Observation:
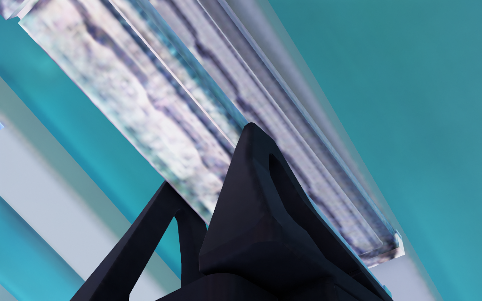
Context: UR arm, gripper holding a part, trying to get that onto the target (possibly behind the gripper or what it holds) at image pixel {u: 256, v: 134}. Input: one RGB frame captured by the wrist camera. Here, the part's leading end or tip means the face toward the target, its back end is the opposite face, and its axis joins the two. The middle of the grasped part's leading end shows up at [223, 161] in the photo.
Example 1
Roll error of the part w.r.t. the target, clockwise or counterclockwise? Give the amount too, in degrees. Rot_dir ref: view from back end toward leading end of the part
counterclockwise, 1 degree

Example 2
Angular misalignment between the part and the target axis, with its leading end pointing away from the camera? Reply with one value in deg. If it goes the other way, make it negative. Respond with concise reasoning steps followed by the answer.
If it were straight, the part would be seen about 34° from end-on
It's seen about 33° from end-on
Its back end leans 34 - 33 = 1° toward the camera, so its leading end points away from the camera
Answer: +1
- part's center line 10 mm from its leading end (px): [218, 174]
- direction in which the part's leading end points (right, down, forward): [0.17, -0.48, 0.86]
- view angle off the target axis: 30 degrees
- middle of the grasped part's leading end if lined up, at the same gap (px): [245, 169]
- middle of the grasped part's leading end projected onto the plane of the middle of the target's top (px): [236, 127]
